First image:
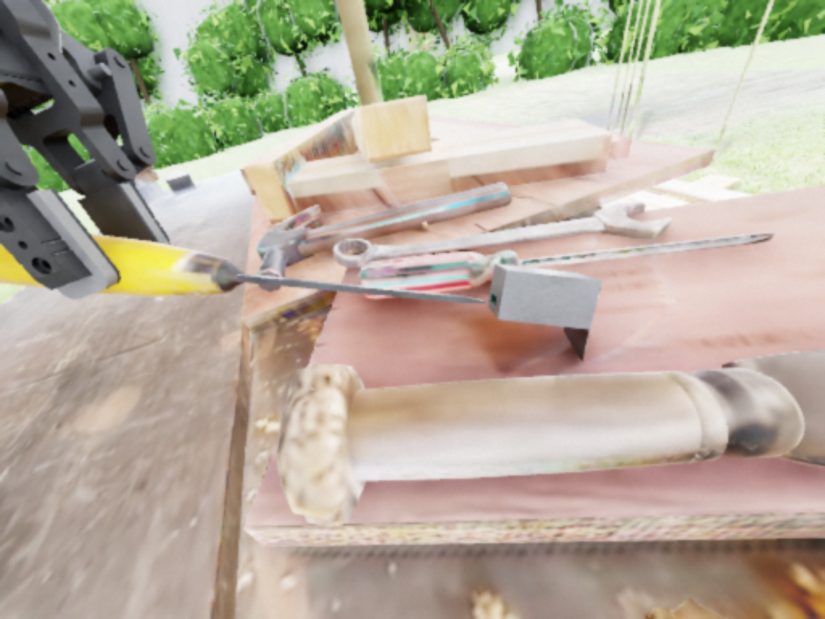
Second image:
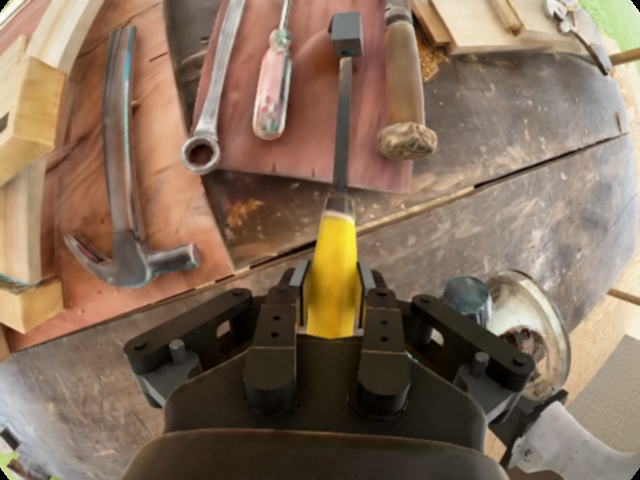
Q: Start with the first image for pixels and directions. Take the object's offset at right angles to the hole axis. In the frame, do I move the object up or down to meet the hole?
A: up
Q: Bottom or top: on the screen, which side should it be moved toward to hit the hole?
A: top
